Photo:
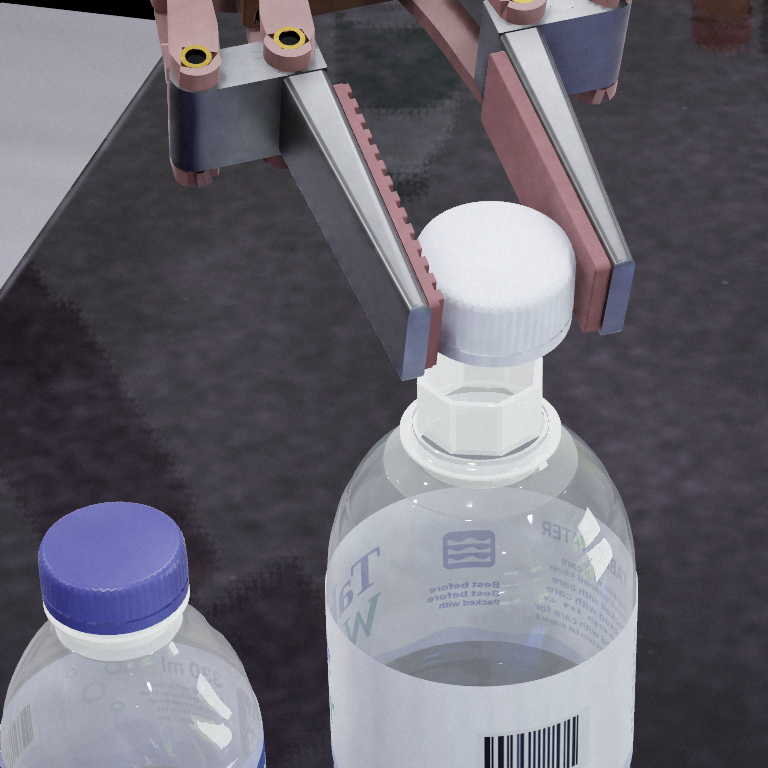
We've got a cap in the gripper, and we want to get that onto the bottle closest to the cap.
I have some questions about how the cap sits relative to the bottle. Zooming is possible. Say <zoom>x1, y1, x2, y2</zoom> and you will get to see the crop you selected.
<zoom>300, 190, 590, 480</zoom>
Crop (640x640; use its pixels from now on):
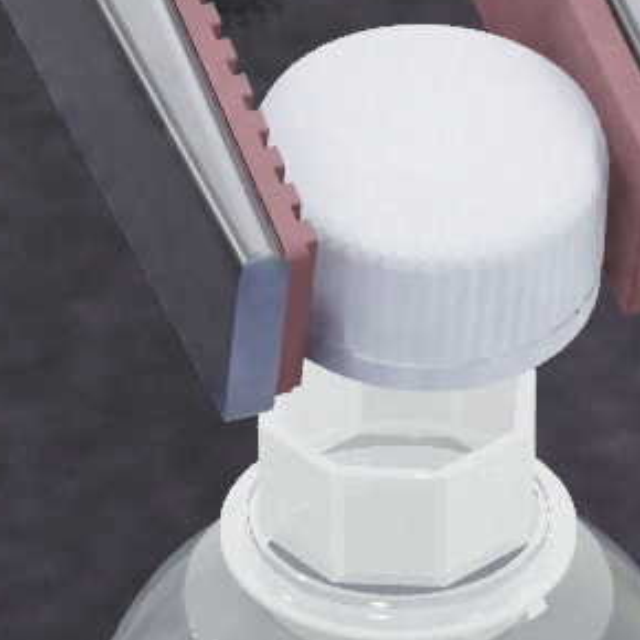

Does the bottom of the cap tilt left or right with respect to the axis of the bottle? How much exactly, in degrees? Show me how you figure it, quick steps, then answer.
Bottom at [421, 266]
10 mm back along its center line: [427, 179]
If it were straight, that would be at [421, 167]
The difference has a component of 5.4 px right
At about 11.95 px/mm, that's 5.4 / 11.95 = 0.5 mm
Its upper end leans asin(0.5 / 10) = 3° that way, so its bottom points left
Answer: 3 degrees left

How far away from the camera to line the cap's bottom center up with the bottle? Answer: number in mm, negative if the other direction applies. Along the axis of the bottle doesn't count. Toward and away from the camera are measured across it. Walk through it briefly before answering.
Bottom at [421, 266], bottle at [397, 397]
Gap along the axis ≈ 14.2 mm
Pushed straight on, it lands at [422, 403]
Its miss has a component of 5.8 px towards the camera
Scale that way ≈ 6.72 px/mm
Offset = 5.8 / 6.72 = 0.9 mm
Answer: 0.9

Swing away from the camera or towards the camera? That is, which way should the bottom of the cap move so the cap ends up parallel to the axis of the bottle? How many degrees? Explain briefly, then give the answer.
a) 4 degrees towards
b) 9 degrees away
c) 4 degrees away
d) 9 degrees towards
Bottom at [421, 266]
10 mm back along its center line: [427, 179]
If it were straight, that would be at [421, 167]
The difference has a component of 10.7 px towards the camera
At about 6.56 px/mm, that's 10.7 / 6.56 = 1.6 mm
Its upper end leans asin(1.6 / 10) = 9° that way, so its bottom points away from the camera
Answer: d

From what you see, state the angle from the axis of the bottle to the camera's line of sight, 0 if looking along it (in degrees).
55

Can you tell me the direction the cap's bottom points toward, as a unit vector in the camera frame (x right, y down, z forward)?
[-0.02, 0.71, 0.71]
